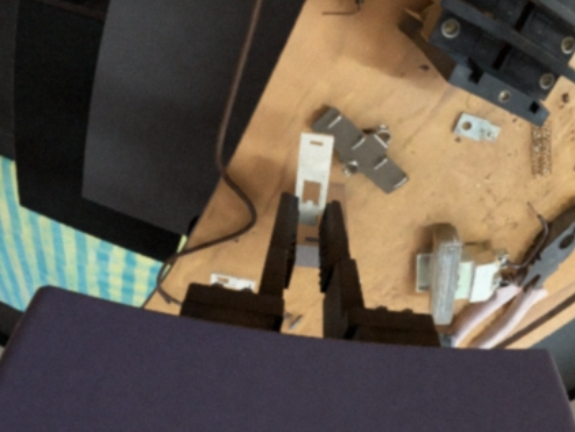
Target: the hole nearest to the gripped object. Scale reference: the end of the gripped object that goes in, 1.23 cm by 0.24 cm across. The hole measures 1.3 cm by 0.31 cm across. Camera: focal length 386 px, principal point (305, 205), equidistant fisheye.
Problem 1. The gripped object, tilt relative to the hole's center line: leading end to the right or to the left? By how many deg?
right, 3°

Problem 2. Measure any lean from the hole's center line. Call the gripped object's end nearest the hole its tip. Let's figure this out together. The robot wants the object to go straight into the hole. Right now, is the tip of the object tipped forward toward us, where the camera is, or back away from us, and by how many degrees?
Forward toward us, 14 degrees.

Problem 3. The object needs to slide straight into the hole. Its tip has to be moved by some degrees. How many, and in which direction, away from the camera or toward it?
14 degrees, away from the camera.

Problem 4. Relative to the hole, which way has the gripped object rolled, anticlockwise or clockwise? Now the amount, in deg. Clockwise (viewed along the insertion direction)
clockwise, 12°

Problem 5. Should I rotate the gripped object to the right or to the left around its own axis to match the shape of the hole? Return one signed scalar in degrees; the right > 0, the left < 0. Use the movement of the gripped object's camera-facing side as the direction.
12

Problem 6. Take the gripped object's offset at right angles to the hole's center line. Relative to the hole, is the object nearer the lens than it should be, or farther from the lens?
Nearer
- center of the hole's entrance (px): (318, 240)
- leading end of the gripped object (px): (307, 224)
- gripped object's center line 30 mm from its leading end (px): (315, 156)
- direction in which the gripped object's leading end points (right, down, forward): [-0.09, 0.88, 0.46]
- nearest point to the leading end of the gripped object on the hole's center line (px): (324, 209)
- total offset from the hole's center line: 12.4 mm
